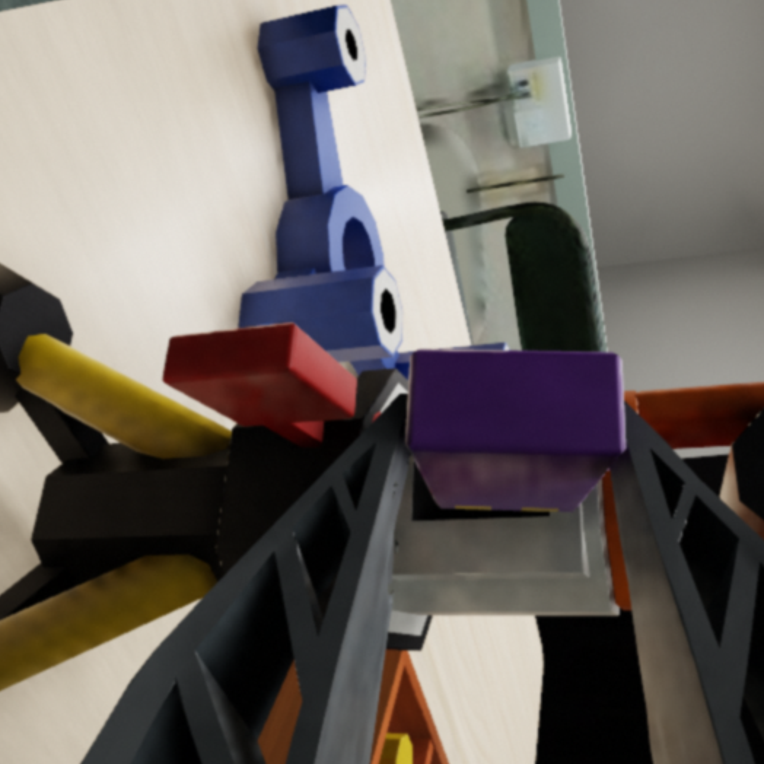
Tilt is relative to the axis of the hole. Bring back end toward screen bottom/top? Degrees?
Toward screen top, 3°
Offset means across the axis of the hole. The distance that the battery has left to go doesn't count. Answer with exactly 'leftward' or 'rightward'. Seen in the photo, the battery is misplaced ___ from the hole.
rightward
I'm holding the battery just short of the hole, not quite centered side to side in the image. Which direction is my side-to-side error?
Rightward.
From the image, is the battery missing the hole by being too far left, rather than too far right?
No
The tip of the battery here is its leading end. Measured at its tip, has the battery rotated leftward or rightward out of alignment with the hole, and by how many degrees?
Leftward, 13°
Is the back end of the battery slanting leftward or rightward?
It slants rightward.
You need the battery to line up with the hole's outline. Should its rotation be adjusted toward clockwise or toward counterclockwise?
It should be adjusted toward counterclockwise.
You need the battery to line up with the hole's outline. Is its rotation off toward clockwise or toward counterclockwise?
It's off toward clockwise.
